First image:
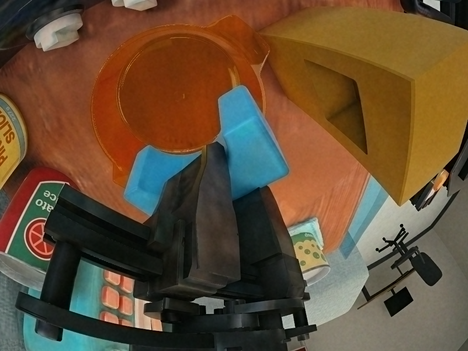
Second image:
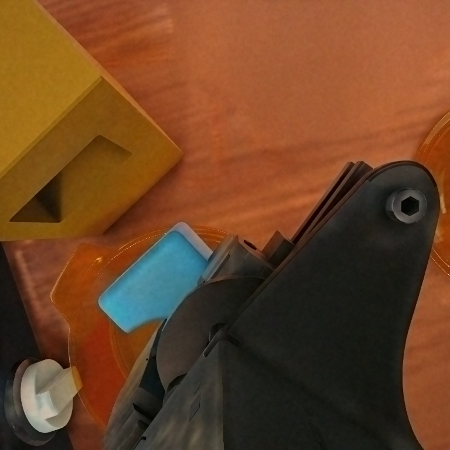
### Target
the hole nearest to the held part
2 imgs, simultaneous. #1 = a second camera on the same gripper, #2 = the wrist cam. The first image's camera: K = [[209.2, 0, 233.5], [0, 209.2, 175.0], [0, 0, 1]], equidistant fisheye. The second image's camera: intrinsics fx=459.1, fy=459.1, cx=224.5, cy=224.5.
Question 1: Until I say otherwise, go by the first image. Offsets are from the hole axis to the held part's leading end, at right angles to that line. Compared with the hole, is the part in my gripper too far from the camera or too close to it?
It's too far from the camera.
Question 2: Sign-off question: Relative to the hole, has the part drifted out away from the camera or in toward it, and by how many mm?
Out away from the camera, 6.0 mm
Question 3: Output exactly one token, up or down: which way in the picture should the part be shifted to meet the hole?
down
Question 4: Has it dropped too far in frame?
No
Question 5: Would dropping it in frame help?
Yes
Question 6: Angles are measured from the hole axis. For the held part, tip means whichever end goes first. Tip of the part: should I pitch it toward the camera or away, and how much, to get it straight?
Away, 6°
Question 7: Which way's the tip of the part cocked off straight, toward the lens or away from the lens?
Toward
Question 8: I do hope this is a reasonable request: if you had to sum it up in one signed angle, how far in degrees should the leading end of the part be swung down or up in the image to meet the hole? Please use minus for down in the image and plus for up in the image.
+5°
